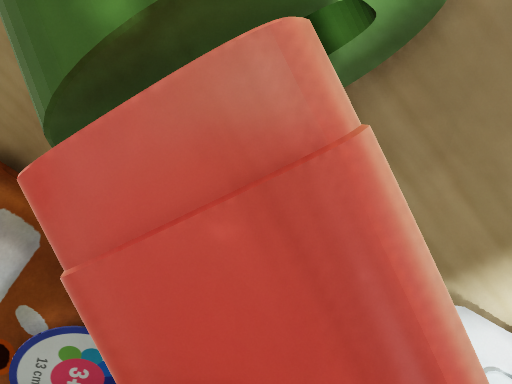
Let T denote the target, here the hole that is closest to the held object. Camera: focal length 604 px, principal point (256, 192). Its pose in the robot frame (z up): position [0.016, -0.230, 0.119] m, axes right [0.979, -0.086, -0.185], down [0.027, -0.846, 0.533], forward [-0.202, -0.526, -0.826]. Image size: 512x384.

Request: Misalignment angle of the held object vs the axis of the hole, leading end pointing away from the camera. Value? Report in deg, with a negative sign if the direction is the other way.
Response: -12

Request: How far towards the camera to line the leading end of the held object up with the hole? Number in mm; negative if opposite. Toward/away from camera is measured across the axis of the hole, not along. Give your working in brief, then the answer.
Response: Leading end at (154, 100), hole at (259, 73)
Gap along the axis ≈ 10.9 mm
Pushed straight in, it lands at (121, 21)
Its miss has a component of 98.5 px towards the camera
Scale that way ≈ 2.64 px/mm
Offset = 98.5 / 2.64 = 37.3 mm
=> -37.3

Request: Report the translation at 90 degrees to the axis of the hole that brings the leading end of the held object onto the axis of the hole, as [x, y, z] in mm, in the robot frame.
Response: [9.1, -20.0, -33.8]

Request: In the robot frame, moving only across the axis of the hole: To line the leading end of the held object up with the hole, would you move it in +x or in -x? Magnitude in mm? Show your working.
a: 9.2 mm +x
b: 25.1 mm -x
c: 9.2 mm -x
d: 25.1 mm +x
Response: Move right ≈ 15.4 mm, along [0.89, 0.26, -0.37]
Move away from the camera ≈ 37.3 mm, along [-0.12, -0.64, -0.75]
x: 15.4 × 0.89 + 37.3 × -0.12 = 9.2 mm
=> a

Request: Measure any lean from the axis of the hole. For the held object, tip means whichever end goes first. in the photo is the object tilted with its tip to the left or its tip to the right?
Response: left

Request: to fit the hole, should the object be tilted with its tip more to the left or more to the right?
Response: right

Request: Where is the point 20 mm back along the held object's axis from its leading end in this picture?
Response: (230, 250)

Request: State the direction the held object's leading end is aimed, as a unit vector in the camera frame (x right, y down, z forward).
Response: [-0.45, -0.89, -0.06]

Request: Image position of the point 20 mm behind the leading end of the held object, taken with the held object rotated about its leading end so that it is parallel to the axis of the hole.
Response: (218, 256)
